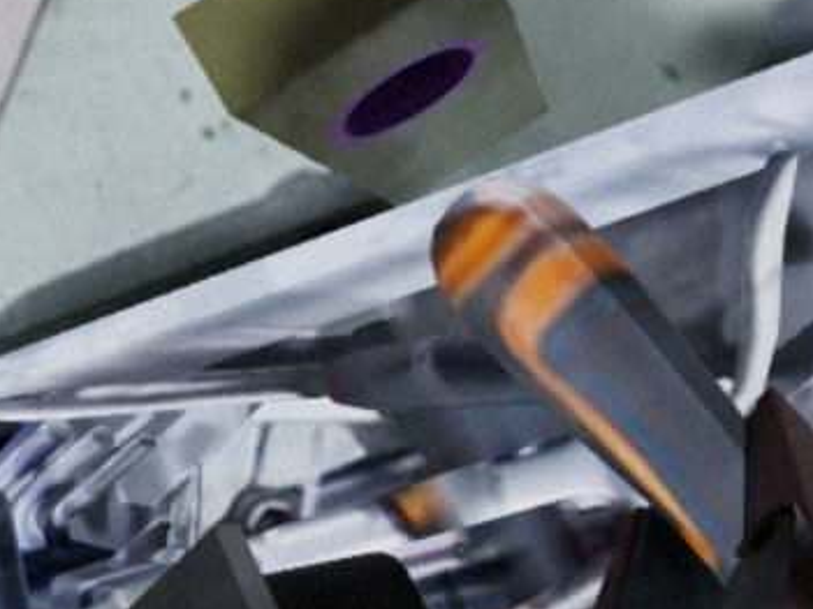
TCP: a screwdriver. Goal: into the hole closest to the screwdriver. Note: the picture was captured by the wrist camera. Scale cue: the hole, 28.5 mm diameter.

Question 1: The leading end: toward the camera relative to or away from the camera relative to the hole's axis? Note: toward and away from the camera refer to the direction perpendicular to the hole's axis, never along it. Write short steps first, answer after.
Leading end at (459, 199), hole at (410, 93)
Gap along the axis ≈ 24.4 mm
Pushed straight in, it lands at (390, 91)
Its miss has a component of 12.2 px toward the camera
Scale that way ≈ 1.68 px/mm
Offset = 12.2 / 1.68 = 7.3 mm
Final answer: toward
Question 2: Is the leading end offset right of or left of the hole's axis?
left
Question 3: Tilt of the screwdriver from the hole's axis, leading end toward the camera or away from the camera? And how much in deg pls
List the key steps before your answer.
If it were straight, the screwdriver would be seen about 78° from end-on
It's seen about 83° from end-on
Its tail end leans 83 - 78 = 5° away from the camera, so its leading end points toward the camera
Final answer: 5 degrees toward
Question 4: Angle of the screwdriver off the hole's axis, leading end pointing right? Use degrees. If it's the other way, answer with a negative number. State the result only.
-10
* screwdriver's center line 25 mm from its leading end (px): (553, 301)
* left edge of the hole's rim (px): (345, 133)
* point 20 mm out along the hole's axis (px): (465, 177)
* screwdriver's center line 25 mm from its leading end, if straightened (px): (534, 316)
